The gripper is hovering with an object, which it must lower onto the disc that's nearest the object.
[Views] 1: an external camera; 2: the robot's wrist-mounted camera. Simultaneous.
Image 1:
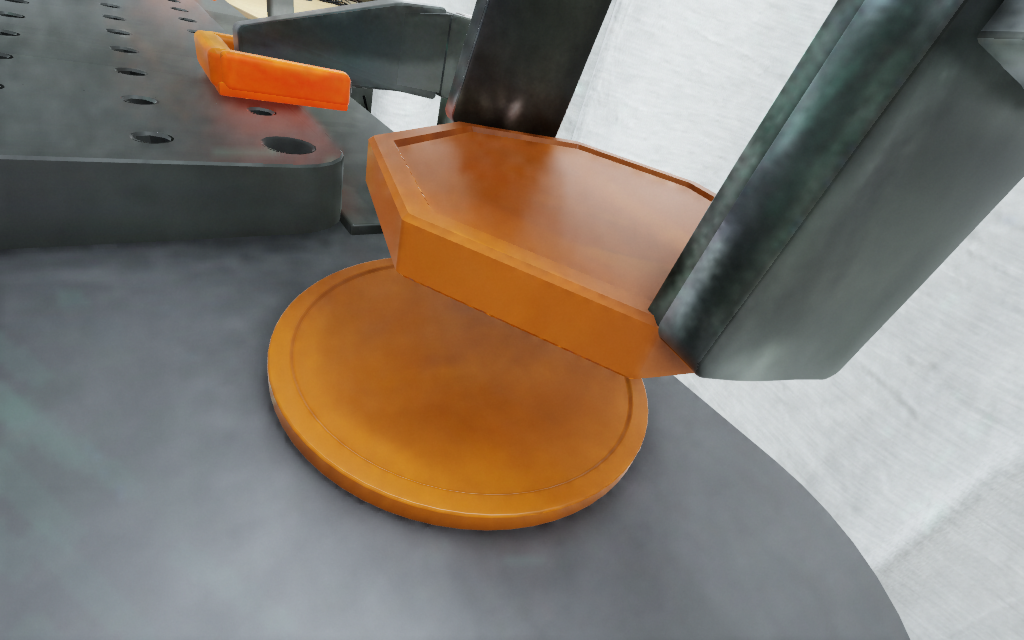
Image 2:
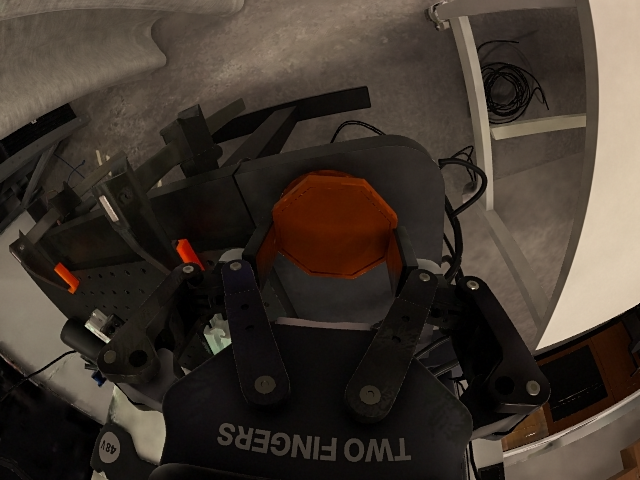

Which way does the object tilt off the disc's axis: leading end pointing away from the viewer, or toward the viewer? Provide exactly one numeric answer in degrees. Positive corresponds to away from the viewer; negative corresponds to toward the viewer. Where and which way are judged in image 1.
-1

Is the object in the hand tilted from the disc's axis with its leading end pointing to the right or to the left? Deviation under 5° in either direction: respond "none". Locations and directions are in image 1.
none

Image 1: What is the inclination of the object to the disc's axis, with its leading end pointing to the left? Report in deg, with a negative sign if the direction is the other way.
-1

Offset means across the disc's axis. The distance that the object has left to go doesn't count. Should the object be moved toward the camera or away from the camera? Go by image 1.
toward the camera

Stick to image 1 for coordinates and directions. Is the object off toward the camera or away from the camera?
away from the camera
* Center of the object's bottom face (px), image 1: (585, 235)
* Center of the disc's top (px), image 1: (473, 346)
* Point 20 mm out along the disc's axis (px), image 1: (498, 248)
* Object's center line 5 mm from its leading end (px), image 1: (596, 205)
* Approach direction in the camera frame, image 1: [-0.24, 0.80, 0.55]
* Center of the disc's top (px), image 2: (328, 219)
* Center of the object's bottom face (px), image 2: (334, 228)
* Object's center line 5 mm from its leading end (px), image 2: (333, 234)
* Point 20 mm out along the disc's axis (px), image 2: (326, 239)
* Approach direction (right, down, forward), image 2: [0.08, -0.63, 0.77]
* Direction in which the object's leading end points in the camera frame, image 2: [0.09, -0.63, 0.77]
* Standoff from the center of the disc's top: 25.2 mm
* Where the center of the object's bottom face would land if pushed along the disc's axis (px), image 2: (335, 204)
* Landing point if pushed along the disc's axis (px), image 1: (540, 358)
